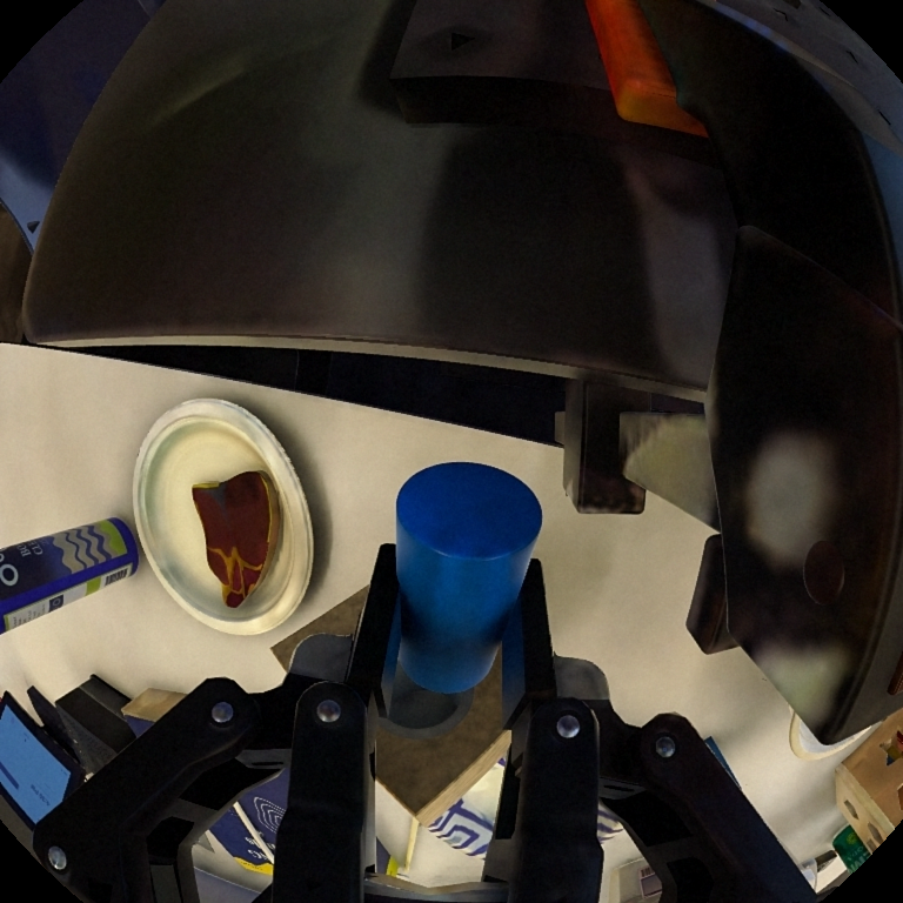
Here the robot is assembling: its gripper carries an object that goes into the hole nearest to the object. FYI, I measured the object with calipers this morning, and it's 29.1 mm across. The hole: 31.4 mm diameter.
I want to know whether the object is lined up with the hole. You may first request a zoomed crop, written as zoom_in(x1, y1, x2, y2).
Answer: zoom_in(210, 450, 610, 850)
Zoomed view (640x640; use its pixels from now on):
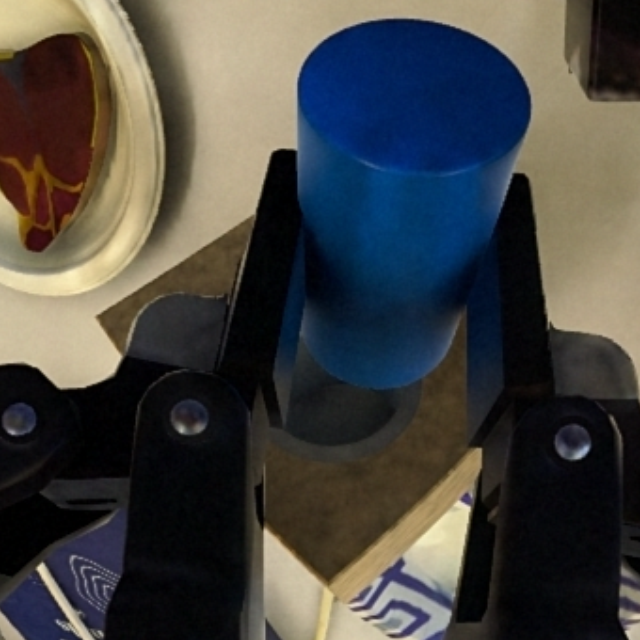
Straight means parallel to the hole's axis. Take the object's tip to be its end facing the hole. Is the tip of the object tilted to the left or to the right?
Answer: The tip is tilted to the left.
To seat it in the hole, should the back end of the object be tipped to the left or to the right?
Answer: left
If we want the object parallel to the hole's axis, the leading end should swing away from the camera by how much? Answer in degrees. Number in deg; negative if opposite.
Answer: -3
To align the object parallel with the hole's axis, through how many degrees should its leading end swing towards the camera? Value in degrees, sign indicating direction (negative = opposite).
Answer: 3
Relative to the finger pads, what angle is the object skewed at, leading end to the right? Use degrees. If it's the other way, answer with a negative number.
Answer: 0
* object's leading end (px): (377, 321)
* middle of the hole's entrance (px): (331, 381)
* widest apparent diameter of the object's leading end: 153 px
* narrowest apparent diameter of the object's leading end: 129 px
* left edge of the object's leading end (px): (300, 326)
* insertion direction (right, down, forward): [0.02, 0.85, 0.52]
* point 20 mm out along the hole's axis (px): (323, 339)
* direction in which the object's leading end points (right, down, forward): [-0.08, 0.83, 0.54]
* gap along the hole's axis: 25 mm
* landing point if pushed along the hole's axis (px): (380, 375)
